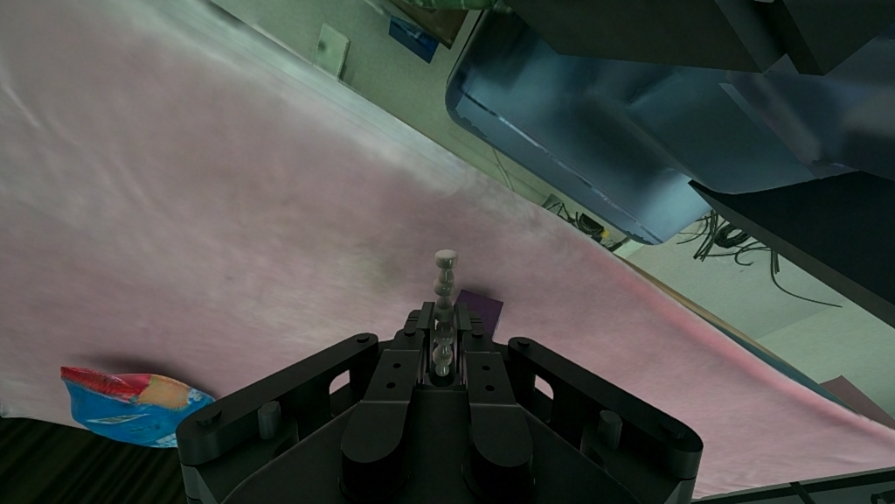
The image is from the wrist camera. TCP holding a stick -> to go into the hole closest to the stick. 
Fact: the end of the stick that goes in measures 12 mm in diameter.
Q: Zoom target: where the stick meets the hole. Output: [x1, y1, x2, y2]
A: [400, 290, 500, 390]
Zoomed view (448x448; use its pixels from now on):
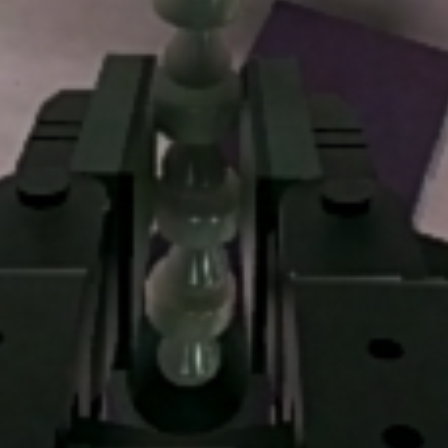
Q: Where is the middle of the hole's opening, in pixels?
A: [187, 375]
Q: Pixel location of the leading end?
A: [189, 365]
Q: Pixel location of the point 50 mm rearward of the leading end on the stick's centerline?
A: [194, 73]
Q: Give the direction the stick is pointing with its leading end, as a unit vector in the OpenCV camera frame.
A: [-0.02, 0.92, 0.40]
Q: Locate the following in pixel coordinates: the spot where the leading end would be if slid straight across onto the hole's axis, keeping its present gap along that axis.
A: [187, 364]
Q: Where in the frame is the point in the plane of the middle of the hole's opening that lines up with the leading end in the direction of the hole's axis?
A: [188, 376]
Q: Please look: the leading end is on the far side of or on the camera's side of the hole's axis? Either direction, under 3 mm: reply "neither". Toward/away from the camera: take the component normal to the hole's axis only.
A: neither
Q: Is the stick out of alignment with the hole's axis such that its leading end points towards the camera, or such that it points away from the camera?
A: Towards
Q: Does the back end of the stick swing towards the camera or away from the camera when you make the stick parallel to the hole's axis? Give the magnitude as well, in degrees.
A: Towards, 14°
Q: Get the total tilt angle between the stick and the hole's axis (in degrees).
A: 14°
